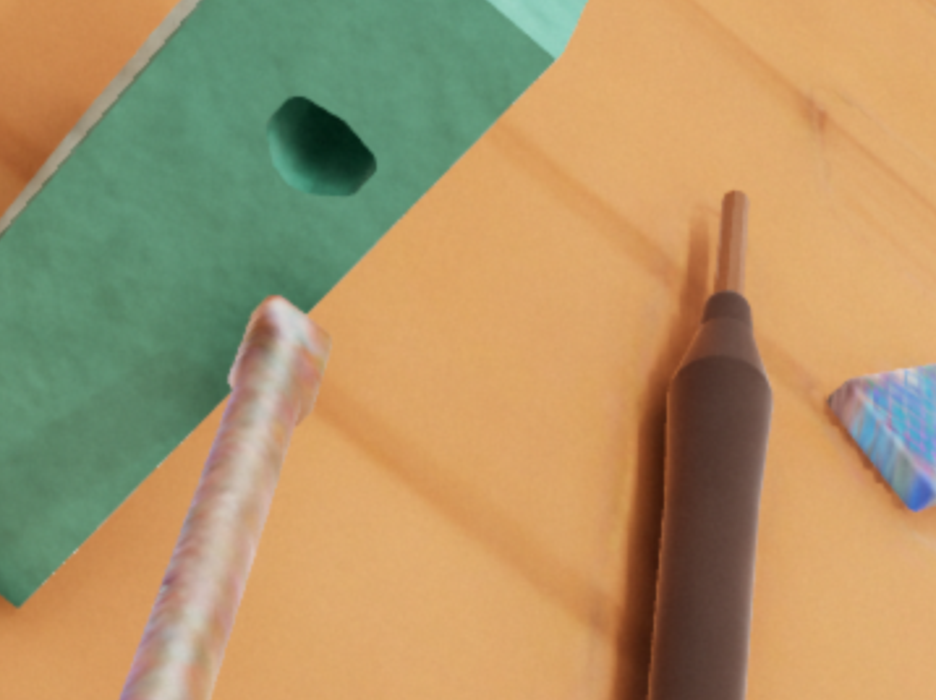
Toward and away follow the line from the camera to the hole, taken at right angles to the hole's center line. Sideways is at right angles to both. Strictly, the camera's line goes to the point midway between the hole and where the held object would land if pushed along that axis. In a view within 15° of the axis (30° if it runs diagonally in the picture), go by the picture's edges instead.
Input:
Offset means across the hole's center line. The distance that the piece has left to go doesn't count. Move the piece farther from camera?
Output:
No
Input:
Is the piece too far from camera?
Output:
Yes
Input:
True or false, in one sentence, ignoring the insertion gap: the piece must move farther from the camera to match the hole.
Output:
False, it must not move farther from the camera.
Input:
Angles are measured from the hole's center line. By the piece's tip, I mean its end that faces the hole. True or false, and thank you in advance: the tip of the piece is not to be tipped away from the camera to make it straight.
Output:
True
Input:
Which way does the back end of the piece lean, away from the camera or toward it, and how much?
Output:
Toward the camera, 8 degrees.
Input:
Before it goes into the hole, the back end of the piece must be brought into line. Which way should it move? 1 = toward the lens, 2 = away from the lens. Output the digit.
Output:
2
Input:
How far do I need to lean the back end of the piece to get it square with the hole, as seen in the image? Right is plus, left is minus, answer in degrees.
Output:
-4°
